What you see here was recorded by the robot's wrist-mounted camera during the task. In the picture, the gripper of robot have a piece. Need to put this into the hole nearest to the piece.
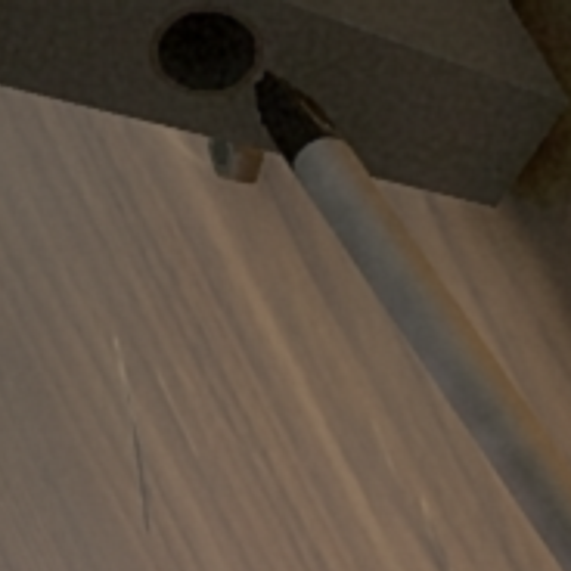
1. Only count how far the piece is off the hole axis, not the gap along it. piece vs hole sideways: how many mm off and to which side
3.8 mm, right

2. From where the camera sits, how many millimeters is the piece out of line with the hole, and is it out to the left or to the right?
3.8 mm, to the right

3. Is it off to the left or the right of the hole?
right

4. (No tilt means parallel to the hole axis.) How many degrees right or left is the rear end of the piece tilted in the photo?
4° right.

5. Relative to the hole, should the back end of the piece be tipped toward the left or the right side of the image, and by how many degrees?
Toward the left side, 4 degrees
